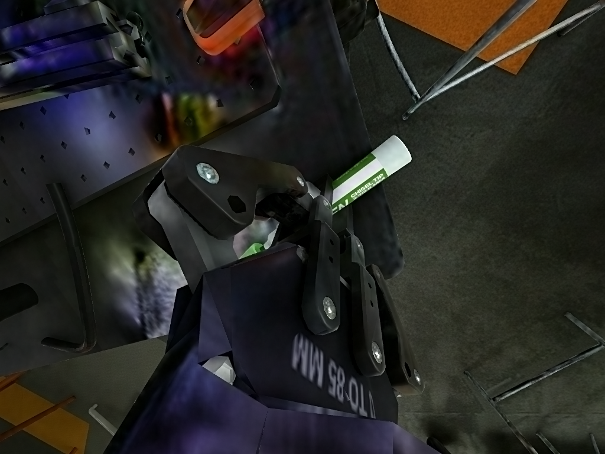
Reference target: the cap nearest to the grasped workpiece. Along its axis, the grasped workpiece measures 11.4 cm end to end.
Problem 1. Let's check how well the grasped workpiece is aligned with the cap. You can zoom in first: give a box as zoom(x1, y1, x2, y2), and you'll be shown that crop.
zoom(200, 190, 300, 290)
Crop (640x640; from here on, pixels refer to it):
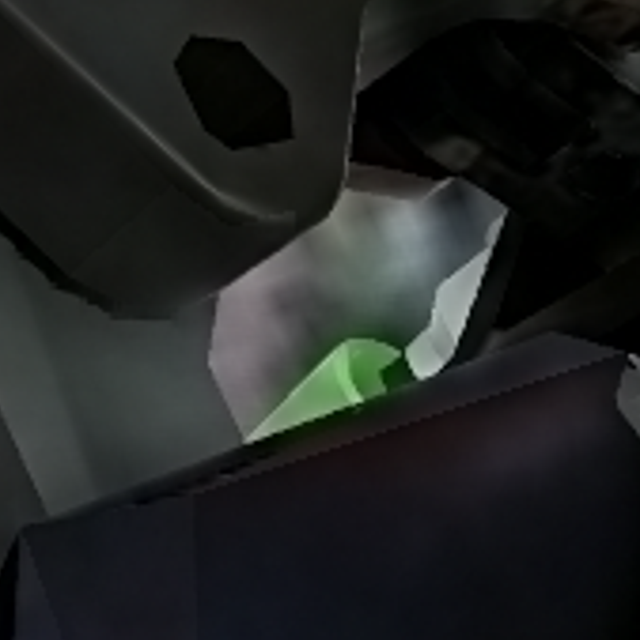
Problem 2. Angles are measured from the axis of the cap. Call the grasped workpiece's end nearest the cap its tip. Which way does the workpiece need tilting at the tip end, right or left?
Right
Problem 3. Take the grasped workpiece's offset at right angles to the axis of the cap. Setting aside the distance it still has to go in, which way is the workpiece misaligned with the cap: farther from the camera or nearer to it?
Nearer
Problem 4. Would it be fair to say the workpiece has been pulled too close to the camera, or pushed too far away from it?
pulled
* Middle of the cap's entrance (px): [395, 391]
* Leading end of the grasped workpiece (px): [393, 386]
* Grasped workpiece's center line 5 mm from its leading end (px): [425, 363]
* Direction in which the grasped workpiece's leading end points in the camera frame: [-0.78, 0.56, 0.29]
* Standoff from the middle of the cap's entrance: 3 mm
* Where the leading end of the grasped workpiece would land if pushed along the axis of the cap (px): [376, 404]
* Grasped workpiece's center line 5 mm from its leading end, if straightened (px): [420, 358]
